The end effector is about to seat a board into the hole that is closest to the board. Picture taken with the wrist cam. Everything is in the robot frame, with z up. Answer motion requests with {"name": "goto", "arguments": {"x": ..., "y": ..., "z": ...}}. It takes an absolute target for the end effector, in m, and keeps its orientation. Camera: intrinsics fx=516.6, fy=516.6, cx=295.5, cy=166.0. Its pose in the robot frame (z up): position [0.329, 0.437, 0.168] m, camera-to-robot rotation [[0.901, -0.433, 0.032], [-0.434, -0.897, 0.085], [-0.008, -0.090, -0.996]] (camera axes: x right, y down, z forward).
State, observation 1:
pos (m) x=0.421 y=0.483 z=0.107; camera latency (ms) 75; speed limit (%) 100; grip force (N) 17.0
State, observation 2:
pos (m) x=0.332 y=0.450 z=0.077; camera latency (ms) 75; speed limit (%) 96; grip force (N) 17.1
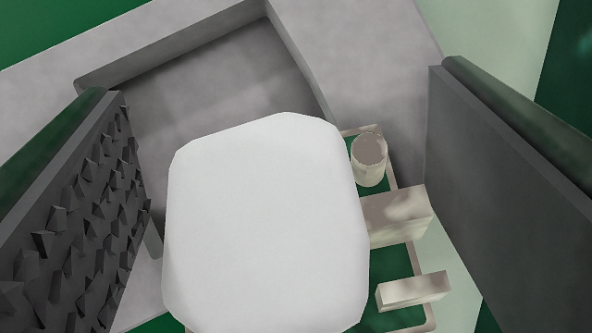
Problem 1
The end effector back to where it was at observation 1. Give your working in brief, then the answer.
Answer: Now at x=0.332 y=0.450 z=0.077
Move by x=0.089 y=0.033 z=0.030
x: 0.332 + 0.089 = 0.421
y: 0.450 + 0.033 = 0.483
z: 0.077 + 0.030 = 0.107
=> {"name": "goto", "arguments": {"x": 0.421, "y": 0.483, "z": 0.107}}
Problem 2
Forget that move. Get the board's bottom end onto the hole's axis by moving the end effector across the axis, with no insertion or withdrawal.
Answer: {"name": "goto", "arguments": {"x": 0.327, "y": 0.478, "z": 0.077}}
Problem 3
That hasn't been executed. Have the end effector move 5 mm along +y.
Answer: {"name": "goto", "arguments": {"x": 0.332, "y": 0.455, "z": 0.077}}
